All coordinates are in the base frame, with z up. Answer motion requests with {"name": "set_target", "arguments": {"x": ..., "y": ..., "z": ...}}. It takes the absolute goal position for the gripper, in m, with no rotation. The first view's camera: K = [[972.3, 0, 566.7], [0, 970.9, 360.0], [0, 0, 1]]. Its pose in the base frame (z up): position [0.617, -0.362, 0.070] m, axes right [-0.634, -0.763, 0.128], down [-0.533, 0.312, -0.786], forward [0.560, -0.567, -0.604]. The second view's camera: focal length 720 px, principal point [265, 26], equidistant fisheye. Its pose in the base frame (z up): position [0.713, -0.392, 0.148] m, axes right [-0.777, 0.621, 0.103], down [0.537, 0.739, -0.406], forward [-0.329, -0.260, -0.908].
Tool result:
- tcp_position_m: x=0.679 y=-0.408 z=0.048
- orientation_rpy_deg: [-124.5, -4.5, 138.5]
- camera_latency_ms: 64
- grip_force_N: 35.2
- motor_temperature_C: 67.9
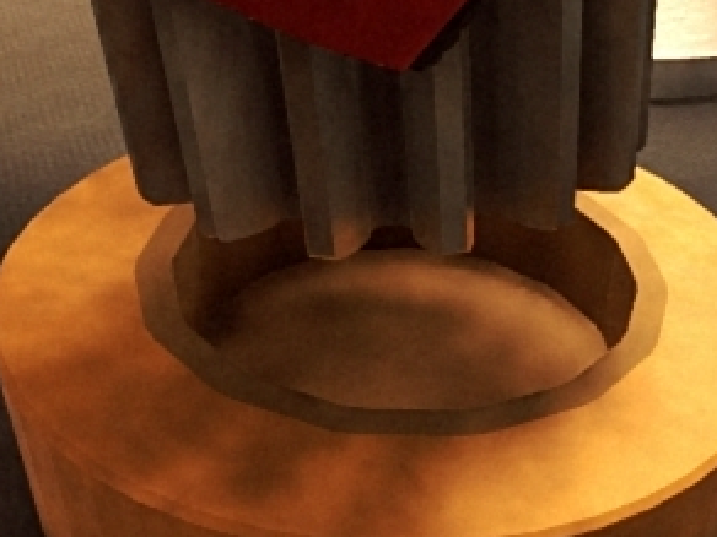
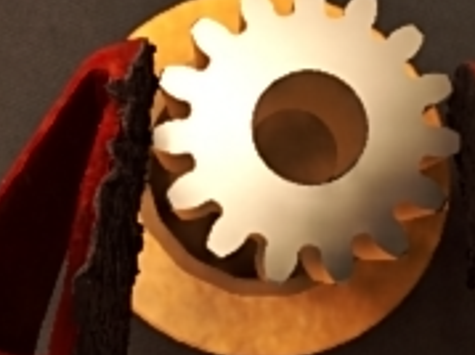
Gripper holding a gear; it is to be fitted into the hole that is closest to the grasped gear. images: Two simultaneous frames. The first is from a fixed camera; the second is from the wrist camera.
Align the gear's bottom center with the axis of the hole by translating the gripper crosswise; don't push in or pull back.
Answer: {"name": "set_target", "arguments": {"x": 0.680, "y": -0.411, "z": 0.048}}
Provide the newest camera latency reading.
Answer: 64 ms
